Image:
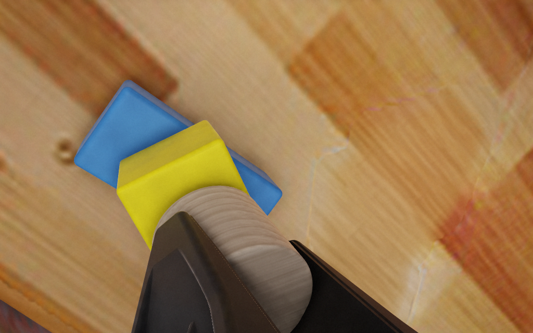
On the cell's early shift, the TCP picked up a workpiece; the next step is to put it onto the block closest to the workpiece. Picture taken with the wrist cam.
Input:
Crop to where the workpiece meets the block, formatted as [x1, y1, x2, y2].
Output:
[40, 53, 320, 333]
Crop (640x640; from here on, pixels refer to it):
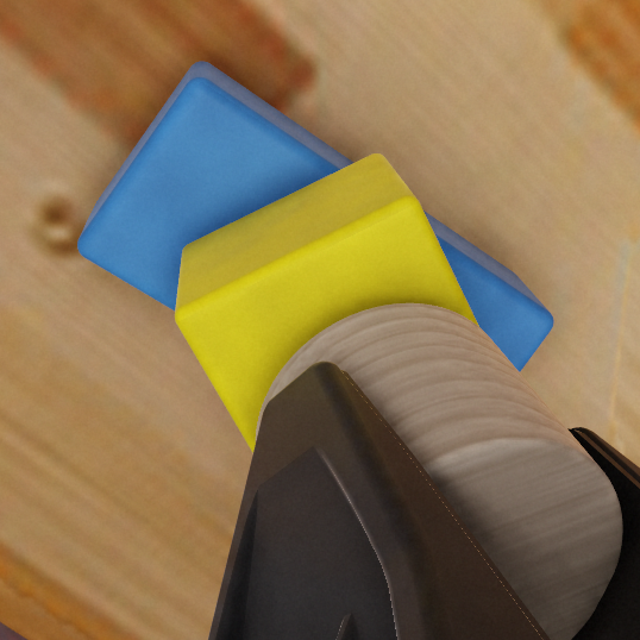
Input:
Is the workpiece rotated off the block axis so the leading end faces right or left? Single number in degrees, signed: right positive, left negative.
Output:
-7
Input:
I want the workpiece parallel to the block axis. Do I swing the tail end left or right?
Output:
left
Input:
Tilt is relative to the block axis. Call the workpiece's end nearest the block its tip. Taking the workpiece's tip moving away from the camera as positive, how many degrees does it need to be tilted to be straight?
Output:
12°
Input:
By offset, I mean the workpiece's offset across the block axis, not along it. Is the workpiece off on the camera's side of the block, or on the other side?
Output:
the other side
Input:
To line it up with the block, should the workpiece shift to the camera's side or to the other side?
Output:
the camera's side
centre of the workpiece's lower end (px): (387, 421)
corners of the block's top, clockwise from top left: (168, 315), (416, 193), (527, 424), (302, 542)
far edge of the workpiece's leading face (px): (415, 518)
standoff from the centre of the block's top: 5 mm
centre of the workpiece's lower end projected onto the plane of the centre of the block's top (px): (380, 403)
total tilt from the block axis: 14 degrees
